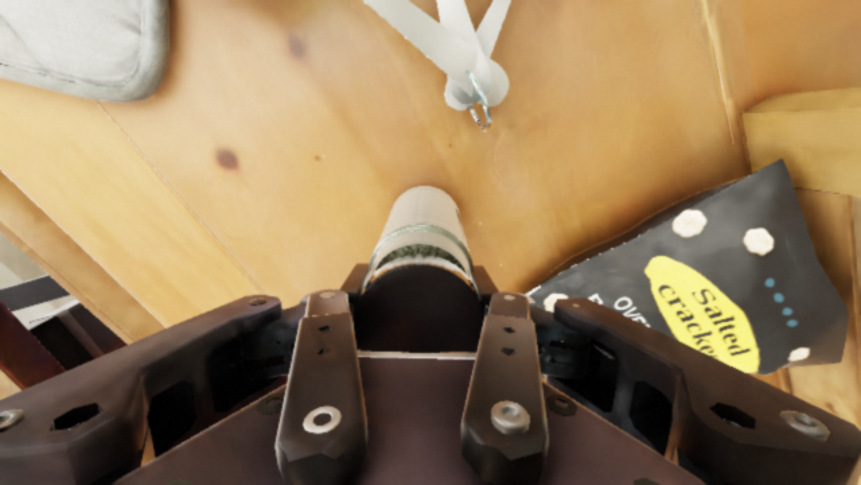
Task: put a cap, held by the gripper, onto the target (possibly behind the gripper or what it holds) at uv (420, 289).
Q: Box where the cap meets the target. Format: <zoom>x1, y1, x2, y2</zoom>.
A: <zoom>320, 200, 520, 400</zoom>
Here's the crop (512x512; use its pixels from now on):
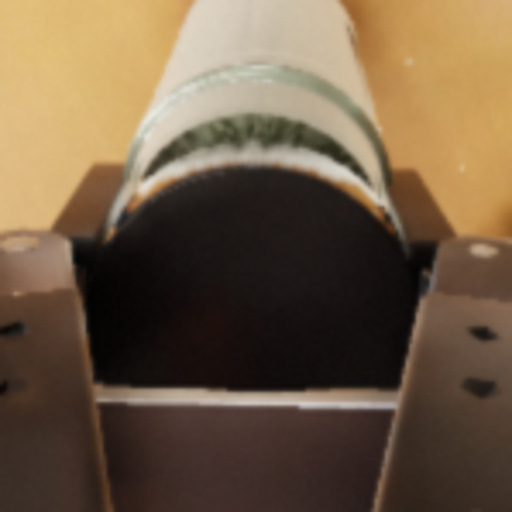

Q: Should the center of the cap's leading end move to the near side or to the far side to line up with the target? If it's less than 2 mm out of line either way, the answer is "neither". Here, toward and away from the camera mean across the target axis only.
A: near side

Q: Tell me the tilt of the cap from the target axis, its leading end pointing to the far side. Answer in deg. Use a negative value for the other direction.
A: 9

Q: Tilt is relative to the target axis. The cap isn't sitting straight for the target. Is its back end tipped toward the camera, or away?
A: Toward
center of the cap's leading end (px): [255, 287]
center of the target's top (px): [254, 230]
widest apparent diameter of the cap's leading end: 306 px
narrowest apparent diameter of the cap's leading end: 282 px
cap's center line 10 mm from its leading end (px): [252, 319]
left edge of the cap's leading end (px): [101, 278]
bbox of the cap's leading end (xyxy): [101, 139, 407, 422]
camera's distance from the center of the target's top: 12.4 cm
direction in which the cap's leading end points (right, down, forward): [0.00, -0.23, 0.97]
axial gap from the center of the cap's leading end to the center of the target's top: 5.4 mm
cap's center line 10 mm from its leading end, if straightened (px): [252, 329]
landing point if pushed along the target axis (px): [256, 266]
